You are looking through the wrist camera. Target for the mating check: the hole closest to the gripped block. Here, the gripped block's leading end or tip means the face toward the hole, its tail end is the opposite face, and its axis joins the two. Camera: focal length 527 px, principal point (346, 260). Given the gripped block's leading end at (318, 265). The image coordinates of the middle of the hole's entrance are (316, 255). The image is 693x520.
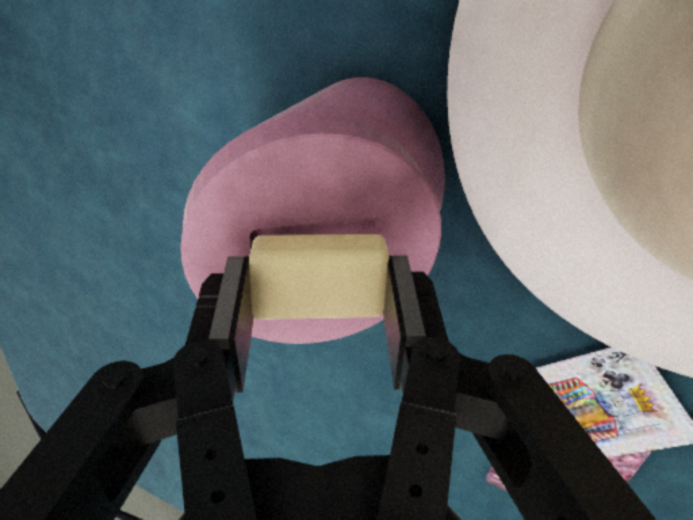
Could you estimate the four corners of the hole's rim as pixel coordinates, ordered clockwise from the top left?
(246, 230), (381, 216), (378, 276), (255, 291)
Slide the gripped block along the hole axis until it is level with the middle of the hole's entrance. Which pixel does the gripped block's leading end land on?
(315, 248)
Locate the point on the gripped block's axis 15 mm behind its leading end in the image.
(318, 288)
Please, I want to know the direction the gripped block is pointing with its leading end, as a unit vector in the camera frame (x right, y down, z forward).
[-0.05, -0.48, 0.88]
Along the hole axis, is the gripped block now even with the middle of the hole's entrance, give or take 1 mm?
no
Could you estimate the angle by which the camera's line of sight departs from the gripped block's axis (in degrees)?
29°
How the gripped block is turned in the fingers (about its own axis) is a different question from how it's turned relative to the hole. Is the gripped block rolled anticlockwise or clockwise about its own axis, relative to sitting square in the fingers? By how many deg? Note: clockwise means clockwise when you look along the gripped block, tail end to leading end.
0°
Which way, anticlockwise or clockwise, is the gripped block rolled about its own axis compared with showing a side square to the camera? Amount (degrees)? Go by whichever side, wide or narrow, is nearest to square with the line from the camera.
anticlockwise, 1°
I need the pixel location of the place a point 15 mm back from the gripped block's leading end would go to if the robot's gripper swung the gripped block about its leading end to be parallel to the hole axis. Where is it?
(325, 294)
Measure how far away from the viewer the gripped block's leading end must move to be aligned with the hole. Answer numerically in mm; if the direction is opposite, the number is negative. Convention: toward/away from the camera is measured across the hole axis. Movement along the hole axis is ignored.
3.0
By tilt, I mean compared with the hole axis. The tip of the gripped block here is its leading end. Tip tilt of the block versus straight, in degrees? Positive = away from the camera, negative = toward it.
+12°
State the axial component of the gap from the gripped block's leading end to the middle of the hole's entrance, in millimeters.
9.0 mm
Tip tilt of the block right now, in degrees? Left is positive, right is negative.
-6°
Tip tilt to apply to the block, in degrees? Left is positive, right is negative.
+6°
